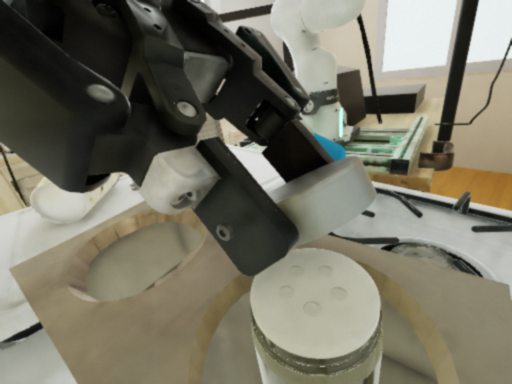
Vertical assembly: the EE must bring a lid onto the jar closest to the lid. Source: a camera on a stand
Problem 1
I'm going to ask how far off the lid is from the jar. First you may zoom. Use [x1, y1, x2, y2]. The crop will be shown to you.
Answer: [90, 94, 380, 384]
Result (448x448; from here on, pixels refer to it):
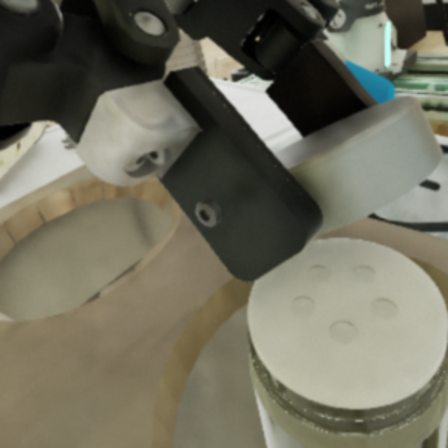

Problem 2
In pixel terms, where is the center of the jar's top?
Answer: (341, 297)

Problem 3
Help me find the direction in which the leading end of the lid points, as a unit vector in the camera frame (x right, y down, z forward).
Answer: [0.45, 0.89, 0.06]

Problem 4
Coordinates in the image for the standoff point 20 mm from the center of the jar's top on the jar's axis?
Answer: (336, 216)

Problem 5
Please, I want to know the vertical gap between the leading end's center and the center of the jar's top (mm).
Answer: 15 mm

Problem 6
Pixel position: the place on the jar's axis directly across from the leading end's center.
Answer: (337, 240)

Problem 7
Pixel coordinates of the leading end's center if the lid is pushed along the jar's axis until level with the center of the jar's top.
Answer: (345, 242)

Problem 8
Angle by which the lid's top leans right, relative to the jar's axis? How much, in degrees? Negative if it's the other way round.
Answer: -22

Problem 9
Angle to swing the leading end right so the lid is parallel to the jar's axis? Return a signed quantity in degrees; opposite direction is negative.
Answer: -22

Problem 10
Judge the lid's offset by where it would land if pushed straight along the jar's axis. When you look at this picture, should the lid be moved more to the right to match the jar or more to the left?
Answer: left

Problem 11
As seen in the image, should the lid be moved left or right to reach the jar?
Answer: Left

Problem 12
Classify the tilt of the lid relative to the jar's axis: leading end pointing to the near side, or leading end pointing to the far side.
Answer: near side

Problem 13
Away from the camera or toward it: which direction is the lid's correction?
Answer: Toward the camera.
